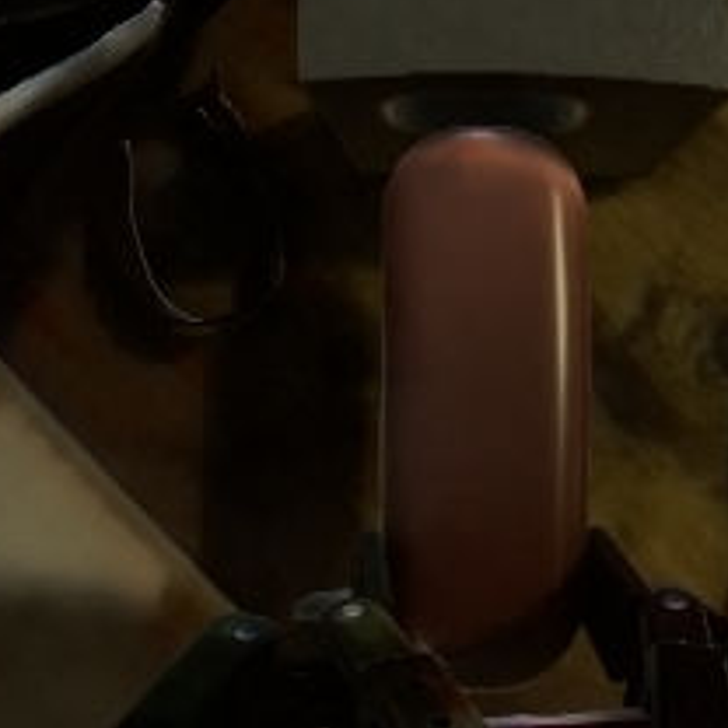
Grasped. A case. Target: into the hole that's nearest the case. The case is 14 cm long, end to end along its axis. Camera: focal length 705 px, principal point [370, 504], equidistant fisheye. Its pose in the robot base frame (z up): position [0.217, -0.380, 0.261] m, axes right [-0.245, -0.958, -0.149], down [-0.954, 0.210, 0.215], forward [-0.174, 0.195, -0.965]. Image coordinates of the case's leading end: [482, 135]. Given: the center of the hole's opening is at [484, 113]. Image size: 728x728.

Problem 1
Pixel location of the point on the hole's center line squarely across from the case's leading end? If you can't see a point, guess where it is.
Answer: [485, 150]
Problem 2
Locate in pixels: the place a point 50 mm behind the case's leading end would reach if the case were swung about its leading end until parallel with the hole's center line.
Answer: [485, 326]
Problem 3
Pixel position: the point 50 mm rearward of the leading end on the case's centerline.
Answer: [486, 323]
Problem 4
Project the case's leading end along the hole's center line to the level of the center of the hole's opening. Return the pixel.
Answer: [481, 96]
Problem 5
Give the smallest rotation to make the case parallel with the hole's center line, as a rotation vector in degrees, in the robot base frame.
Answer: [-2, -7, 0]
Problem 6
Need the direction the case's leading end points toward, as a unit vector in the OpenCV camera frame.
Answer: [0.01, -1.00, -0.10]
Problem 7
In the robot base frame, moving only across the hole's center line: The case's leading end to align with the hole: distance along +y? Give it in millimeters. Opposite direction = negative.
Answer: -1
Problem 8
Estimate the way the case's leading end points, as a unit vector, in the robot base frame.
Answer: [0.96, -0.24, -0.12]
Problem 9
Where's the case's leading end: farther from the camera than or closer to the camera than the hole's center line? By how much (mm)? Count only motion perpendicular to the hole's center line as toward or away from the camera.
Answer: Can't tell exactly from this view: probably between 24 mm closer and 11 mm closer. A closer look or another angle would help.
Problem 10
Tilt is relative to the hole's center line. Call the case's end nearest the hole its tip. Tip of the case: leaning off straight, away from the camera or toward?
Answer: Away
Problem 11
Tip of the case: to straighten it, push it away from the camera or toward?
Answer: Toward
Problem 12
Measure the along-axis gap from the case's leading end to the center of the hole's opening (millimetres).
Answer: 11 mm
